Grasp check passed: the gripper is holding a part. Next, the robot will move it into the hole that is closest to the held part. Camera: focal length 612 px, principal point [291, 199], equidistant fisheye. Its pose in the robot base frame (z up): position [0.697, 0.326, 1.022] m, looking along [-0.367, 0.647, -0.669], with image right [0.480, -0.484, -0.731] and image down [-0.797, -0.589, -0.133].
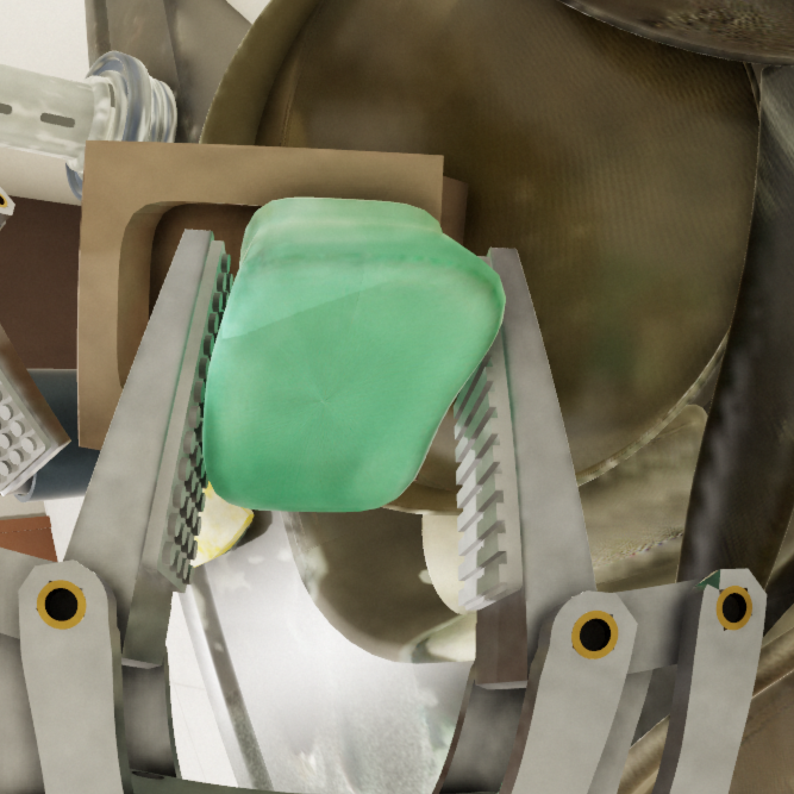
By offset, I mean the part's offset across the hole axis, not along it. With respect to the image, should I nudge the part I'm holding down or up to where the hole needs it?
down

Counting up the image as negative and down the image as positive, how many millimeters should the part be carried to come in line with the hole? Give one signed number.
+1.2 mm

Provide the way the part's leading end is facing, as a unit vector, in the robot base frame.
[-0.26, 0.66, -0.70]

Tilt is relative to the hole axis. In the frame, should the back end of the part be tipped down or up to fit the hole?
up

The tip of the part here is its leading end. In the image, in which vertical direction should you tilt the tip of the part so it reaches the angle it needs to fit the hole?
Down

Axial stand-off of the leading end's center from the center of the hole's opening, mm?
3.7 mm

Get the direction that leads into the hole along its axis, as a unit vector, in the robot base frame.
[-0.35, 0.59, -0.73]

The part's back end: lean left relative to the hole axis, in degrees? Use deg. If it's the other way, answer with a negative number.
-1

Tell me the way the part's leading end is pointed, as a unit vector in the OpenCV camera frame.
[0.07, -0.09, 0.99]

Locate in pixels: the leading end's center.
[339, 314]

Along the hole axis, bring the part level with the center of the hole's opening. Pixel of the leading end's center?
[339, 311]

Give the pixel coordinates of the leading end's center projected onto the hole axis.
[204, 318]

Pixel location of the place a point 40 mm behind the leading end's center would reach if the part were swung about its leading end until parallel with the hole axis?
[338, 361]

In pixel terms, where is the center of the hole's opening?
[208, 315]

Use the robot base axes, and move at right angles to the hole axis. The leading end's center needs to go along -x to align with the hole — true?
Yes
